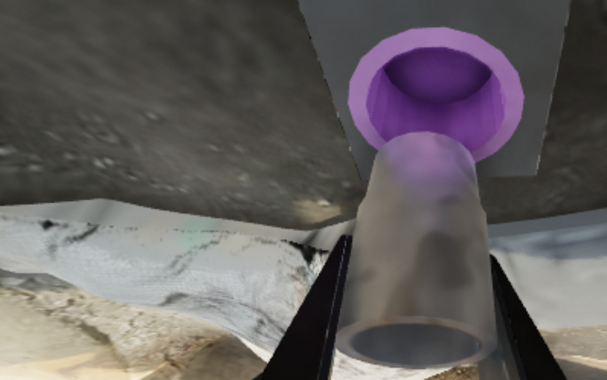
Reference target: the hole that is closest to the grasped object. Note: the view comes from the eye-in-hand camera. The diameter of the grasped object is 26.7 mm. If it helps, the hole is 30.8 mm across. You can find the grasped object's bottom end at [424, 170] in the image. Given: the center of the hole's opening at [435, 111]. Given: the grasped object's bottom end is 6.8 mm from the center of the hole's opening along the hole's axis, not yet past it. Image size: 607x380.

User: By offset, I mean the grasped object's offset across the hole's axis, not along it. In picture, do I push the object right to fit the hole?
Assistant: Yes
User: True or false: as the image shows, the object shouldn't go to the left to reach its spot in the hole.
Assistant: True
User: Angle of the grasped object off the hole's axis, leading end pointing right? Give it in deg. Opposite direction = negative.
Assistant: -1
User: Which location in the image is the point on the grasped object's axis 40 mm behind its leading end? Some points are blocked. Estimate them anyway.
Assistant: [415, 347]
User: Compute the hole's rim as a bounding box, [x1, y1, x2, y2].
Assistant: [365, 46, 505, 159]
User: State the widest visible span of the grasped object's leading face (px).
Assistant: 101 px
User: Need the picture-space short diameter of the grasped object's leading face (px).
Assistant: 69 px
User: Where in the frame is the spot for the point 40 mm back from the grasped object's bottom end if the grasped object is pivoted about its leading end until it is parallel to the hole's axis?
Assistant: [413, 348]
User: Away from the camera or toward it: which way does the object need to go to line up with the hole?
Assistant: toward
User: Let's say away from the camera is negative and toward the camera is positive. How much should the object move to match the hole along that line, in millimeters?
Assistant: +12.3 mm
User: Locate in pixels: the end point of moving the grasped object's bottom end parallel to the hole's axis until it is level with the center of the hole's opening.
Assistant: [426, 149]
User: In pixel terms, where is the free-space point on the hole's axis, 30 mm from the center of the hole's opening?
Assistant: [431, 223]
